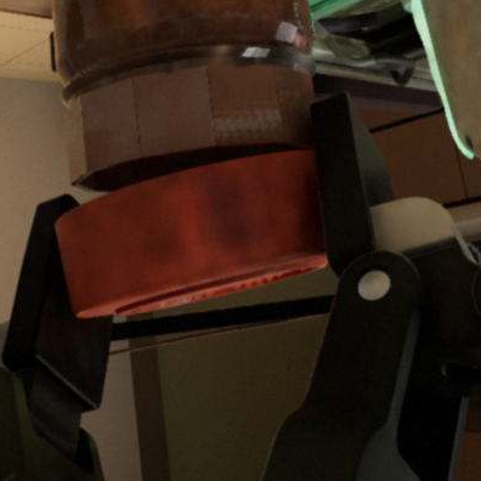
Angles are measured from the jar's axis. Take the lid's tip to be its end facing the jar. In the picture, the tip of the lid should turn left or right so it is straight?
right

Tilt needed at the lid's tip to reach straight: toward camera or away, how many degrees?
Toward, 2°

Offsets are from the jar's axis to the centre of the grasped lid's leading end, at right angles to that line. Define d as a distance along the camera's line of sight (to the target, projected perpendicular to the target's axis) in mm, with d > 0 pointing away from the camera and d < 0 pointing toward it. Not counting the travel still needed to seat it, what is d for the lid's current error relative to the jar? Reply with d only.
-3.8

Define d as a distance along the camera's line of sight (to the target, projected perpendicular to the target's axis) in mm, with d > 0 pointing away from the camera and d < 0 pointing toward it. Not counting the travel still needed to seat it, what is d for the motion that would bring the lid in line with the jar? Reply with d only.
3.8

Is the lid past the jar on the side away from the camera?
No
